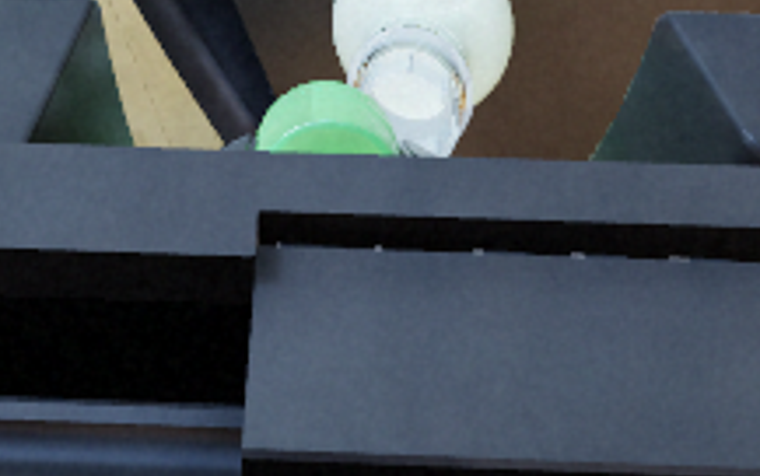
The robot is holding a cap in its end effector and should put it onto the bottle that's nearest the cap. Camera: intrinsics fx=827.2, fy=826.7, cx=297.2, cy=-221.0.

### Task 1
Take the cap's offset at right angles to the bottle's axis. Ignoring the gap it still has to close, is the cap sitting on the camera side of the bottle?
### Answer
No
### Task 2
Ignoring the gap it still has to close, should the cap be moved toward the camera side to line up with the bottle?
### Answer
Yes
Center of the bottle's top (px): (403, 125)
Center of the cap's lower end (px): (326, 152)
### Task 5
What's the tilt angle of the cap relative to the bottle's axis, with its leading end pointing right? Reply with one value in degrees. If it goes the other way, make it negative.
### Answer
-10
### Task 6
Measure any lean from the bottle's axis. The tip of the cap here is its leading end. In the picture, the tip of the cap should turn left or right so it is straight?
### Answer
right
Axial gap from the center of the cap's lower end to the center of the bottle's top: 8.7 mm
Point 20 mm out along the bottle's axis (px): (395, 173)
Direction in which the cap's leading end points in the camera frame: [0.01, 0.01, 1.00]
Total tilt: 10 deg
